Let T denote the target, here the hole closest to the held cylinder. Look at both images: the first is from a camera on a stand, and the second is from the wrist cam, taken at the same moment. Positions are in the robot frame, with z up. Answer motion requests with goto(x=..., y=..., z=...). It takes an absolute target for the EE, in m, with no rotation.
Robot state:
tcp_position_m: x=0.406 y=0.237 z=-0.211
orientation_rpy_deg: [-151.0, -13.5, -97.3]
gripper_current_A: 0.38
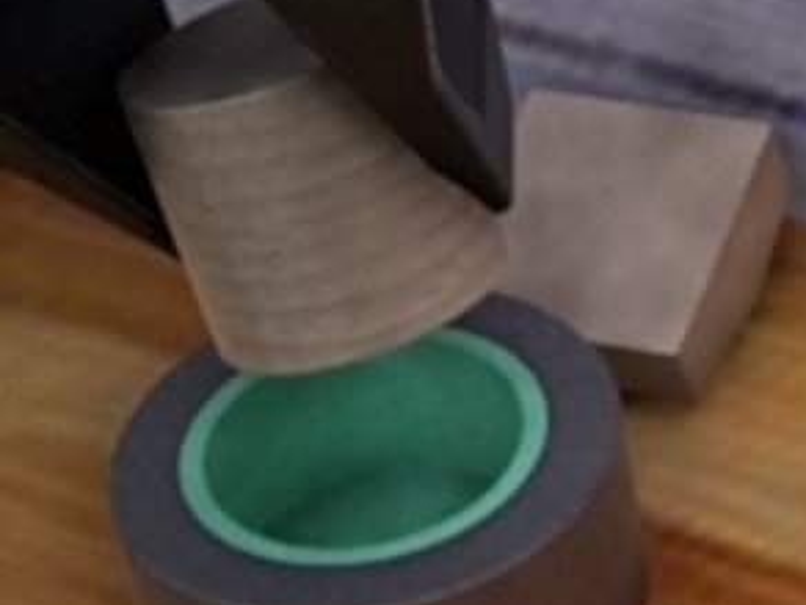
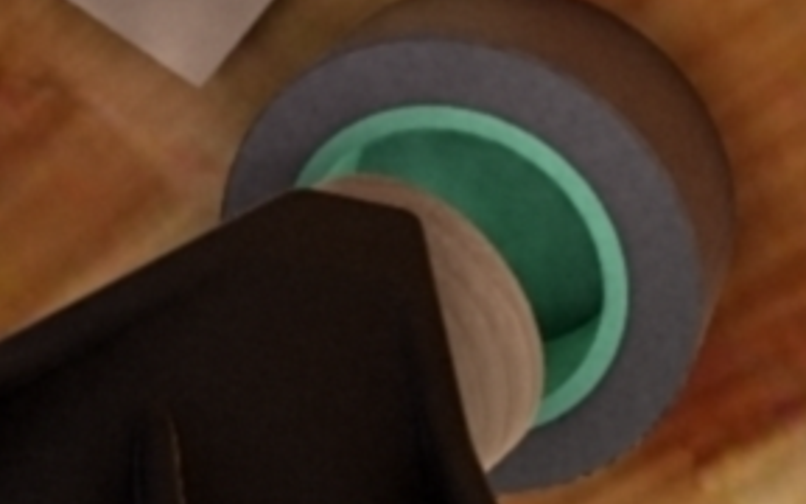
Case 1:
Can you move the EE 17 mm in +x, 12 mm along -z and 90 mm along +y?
goto(x=0.423, y=0.327, z=-0.223)

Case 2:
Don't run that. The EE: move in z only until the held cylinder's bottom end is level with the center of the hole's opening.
goto(x=0.406, y=0.237, z=-0.229)

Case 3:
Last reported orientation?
[-151.0, -13.5, -97.3]
